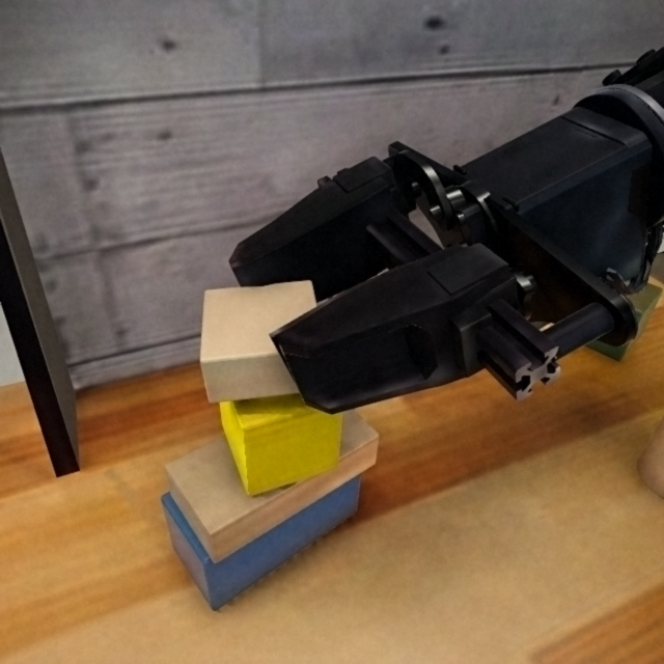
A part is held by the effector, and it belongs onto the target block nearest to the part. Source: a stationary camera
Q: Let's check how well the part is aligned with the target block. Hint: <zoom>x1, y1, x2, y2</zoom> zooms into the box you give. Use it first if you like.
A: <zoom>90, 230, 350, 490</zoom>
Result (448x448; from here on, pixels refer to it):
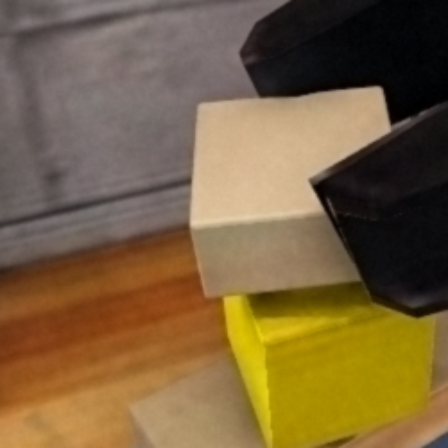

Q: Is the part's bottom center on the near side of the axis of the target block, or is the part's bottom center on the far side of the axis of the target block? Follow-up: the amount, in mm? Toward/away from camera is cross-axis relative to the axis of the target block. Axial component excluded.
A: 1.0 mm to the far side

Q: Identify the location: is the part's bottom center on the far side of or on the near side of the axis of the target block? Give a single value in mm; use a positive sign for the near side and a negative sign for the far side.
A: -1.0

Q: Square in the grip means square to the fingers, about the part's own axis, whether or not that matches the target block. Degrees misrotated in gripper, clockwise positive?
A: +14°

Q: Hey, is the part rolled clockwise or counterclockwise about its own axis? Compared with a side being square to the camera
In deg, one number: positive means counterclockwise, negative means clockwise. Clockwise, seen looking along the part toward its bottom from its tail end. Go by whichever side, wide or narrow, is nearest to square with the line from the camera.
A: -2

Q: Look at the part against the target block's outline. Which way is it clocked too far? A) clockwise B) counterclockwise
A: A

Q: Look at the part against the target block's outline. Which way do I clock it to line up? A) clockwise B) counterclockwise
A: B

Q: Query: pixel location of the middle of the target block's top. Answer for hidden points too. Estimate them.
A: (321, 252)

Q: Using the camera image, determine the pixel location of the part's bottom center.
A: (303, 222)

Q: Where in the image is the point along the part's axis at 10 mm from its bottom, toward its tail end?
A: (297, 170)

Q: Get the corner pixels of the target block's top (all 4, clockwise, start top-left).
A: (211, 215), (370, 178), (440, 292), (261, 341)

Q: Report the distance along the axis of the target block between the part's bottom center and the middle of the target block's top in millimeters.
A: 5.5 mm

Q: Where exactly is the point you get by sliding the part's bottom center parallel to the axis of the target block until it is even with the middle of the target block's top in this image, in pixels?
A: (304, 248)
